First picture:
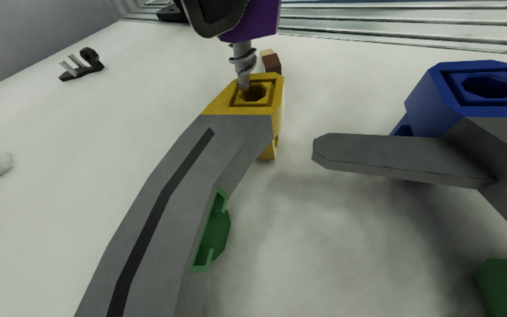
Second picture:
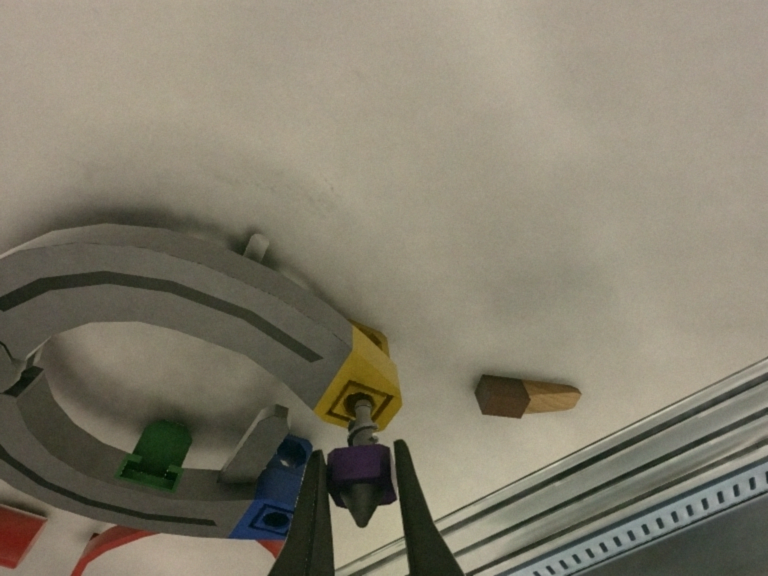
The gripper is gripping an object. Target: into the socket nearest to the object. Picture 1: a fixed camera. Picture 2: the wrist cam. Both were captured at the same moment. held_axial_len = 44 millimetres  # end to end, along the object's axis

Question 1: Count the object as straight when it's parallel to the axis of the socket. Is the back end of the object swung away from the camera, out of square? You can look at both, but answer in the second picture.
Yes
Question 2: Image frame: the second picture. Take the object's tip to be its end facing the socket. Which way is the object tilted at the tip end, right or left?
Right
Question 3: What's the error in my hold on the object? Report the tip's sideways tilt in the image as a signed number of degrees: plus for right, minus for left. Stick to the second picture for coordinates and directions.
3°
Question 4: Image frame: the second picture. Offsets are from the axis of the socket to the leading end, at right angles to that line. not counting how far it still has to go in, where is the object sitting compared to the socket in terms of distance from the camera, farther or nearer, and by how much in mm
nearer, 3.5 mm
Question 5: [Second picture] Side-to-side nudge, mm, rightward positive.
-1.8 mm
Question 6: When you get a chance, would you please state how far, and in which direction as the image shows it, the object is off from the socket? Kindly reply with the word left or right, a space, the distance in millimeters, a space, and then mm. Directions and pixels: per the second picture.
right 1.8 mm
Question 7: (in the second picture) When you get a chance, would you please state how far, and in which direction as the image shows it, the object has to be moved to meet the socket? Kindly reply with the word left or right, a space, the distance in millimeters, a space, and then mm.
left 1.8 mm
